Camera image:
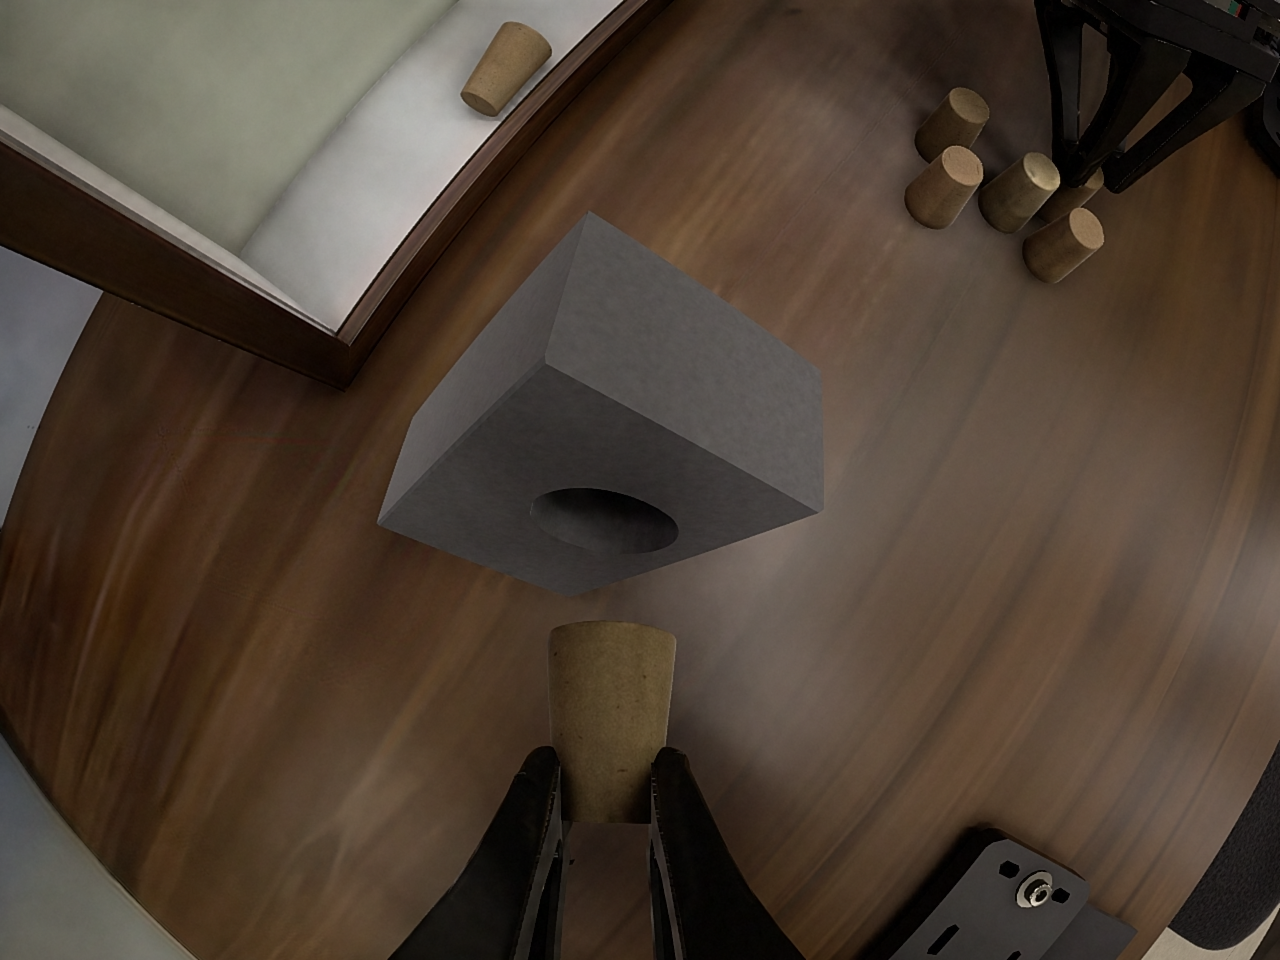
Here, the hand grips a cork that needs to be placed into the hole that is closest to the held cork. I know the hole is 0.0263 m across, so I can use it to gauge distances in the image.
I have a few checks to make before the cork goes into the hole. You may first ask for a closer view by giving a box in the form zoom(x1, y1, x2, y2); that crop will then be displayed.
zoom(440, 440, 900, 900)
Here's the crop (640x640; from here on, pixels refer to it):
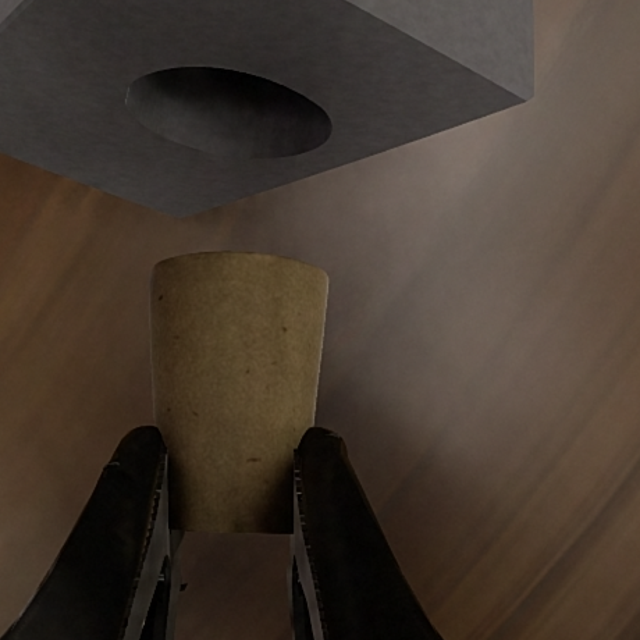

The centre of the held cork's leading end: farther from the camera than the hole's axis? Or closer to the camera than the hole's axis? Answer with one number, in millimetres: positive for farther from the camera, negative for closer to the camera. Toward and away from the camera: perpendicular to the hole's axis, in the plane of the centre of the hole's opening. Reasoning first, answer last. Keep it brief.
Leading end at [238, 276], hole at [227, 117]
Gap along the axis ≈ 19.5 mm
Pushed straight in, it lands at [261, 129]
Its miss has a component of 6.1 px farther from the camera
Scale that way ≈ 3.15 px/mm
Offset = 6.1 / 3.15 = 1.9 mm
Final answer: 1.9

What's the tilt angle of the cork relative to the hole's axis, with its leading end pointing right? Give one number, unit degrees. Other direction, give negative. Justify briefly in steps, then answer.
Leading end at [238, 276]
30 mm back along its center line: [230, 528]
If it were straight, that would be at [200, 525]
The difference has a component of 30.3 px right
At about 8.98 px/mm, that's 30.3 / 8.98 = 3.4 mm
Its rear end leans asin(3.4 / 30) = 7° that way, so its leading end points left
Final answer: -7

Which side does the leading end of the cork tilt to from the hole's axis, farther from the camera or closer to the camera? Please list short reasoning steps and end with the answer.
If it were straight, the cork would be seen about 76° from end-on
It's seen about 74° from end-on
Its rear end leans 76 - 74 = 2° closer to the camera, so its leading end points farther from the camera
Final answer: Farther

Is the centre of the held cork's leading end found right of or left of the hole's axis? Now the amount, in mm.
Right, 4.5 mm

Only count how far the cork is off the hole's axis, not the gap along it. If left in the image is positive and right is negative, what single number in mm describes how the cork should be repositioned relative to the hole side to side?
+4.5 mm
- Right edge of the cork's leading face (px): [327, 280]
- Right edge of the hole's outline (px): [331, 134]
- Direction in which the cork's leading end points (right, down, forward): [0.02, -0.87, 0.50]
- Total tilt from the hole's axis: 7 degrees
